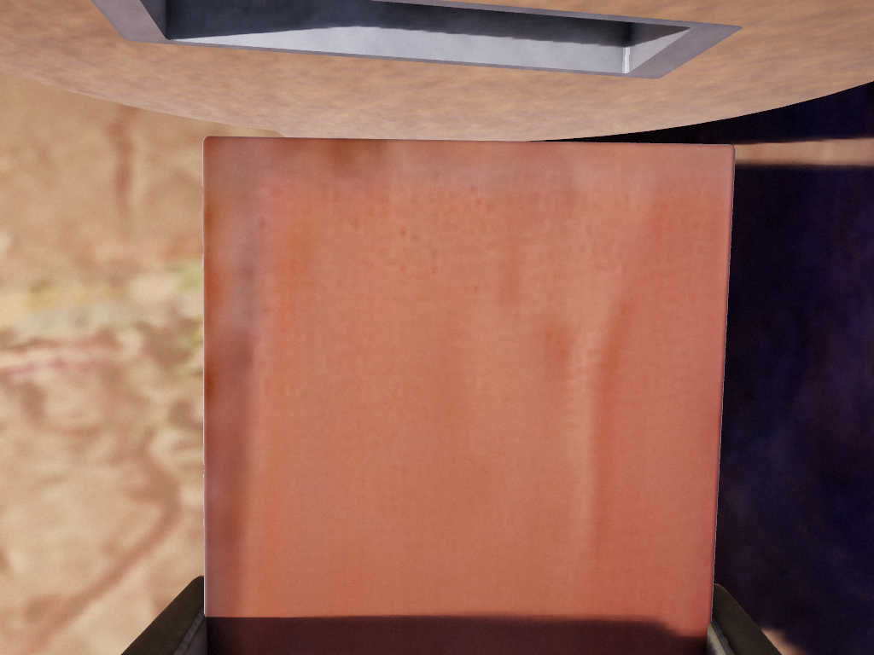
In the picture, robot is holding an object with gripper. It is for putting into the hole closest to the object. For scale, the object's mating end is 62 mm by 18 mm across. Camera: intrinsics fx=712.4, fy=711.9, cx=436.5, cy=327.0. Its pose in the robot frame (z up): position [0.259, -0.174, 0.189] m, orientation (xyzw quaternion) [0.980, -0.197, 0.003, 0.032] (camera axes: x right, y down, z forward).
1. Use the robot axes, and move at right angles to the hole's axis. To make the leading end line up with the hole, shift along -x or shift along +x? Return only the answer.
-x
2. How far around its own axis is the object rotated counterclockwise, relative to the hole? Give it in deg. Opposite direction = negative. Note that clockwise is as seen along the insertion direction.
10
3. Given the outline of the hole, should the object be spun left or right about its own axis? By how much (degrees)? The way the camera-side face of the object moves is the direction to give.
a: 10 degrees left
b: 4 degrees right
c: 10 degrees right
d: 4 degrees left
c
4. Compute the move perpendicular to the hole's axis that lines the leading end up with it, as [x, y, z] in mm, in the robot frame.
[-6.0, 2.7, 2.8]
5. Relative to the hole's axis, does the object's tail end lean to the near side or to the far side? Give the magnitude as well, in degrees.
far side, 1 degree
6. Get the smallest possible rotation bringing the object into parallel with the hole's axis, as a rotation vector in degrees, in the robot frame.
[-1, 0, 0]
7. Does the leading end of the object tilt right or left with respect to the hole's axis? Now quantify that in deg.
0 degrees
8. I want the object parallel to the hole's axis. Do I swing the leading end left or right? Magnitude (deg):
0 degrees
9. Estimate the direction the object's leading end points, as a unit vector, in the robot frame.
[0.40, 0.91, 0.01]
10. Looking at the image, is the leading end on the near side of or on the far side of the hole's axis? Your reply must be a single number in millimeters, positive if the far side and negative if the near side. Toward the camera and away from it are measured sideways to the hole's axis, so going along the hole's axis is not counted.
3.0
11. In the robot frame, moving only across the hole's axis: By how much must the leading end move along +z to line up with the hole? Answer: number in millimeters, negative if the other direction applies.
2.8
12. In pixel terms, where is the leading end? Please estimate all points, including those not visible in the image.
(465, 152)
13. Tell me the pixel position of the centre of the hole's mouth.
(417, 34)
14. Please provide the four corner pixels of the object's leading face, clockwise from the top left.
(200, 134), (738, 143), (686, 166), (245, 159)
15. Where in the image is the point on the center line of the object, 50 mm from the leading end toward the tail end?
(457, 533)
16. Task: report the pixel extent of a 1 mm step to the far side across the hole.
2.9
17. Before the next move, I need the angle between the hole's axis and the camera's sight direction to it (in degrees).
71 degrees
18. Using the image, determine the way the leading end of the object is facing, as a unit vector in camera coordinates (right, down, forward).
[0.02, -1.00, -0.07]
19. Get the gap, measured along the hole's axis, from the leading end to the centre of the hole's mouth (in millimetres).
13.6 mm
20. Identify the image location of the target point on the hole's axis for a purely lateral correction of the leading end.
(414, 146)
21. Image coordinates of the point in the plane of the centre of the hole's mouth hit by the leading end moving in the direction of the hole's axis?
(468, 43)
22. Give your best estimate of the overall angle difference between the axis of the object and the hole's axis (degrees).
1 degree
